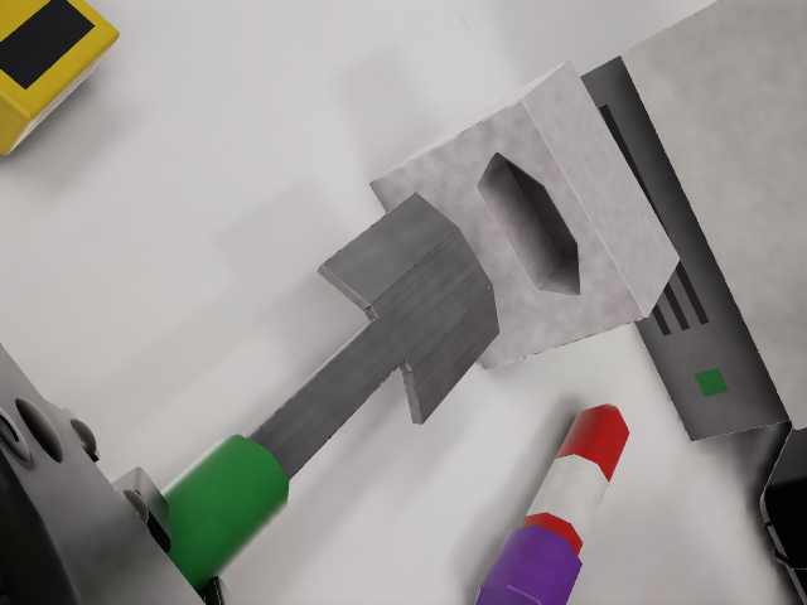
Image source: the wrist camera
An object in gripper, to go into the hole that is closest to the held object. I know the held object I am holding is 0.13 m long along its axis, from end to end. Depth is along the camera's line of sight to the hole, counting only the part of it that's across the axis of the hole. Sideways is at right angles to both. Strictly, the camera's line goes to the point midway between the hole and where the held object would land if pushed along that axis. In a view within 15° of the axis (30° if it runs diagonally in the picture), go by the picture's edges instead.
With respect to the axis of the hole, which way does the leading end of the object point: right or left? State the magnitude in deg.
right, 1.1°

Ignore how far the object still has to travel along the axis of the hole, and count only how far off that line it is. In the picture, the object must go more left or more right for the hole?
More right

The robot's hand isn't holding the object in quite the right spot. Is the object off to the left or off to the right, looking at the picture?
It's off to the left.

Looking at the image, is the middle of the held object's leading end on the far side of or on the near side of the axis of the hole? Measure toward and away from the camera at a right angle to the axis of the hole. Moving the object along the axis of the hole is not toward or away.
far side

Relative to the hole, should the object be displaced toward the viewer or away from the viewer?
Toward the viewer

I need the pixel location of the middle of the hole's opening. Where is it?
[533, 227]

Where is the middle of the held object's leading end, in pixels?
[453, 265]

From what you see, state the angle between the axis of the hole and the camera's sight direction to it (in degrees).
32.6°

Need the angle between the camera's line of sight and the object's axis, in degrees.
38.1°

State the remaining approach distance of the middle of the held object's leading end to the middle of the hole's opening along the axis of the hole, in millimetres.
22.1 mm

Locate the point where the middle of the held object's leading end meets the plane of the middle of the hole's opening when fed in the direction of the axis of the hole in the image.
[492, 225]
